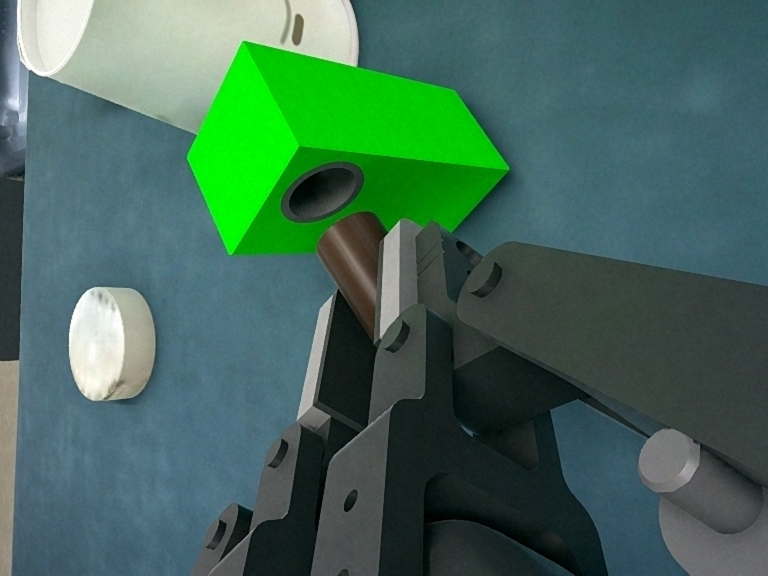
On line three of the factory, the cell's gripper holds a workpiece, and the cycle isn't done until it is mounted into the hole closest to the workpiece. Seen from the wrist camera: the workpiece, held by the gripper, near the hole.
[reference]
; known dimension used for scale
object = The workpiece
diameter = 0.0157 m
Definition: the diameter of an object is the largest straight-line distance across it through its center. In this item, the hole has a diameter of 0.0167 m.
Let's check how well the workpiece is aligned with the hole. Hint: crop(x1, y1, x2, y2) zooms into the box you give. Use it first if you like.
crop(210, 130, 430, 350)
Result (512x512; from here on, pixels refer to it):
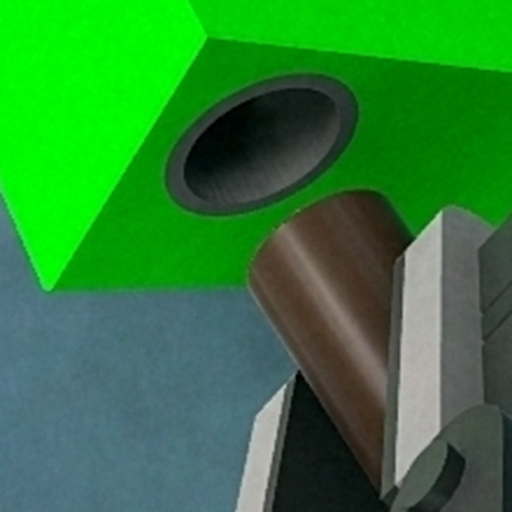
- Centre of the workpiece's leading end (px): (320,245)
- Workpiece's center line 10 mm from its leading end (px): (372,326)
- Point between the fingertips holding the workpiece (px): (439,404)
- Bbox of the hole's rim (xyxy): [183, 87, 340, 203]
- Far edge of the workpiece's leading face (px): (338,280)
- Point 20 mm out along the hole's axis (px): (349,309)
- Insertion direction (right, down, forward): [-0.44, -0.81, 0.40]
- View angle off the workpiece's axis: 60 degrees
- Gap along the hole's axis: 13.2 mm
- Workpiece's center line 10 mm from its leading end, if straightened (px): (365,330)
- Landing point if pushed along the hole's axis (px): (264,141)
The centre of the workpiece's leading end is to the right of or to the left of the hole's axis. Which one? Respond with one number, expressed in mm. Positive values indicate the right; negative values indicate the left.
0.4
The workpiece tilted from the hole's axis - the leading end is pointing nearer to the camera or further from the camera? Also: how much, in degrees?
0 degrees
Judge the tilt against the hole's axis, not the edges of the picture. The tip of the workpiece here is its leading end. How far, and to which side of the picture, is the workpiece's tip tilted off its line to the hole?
4° to the left
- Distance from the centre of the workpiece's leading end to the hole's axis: 1.0 mm
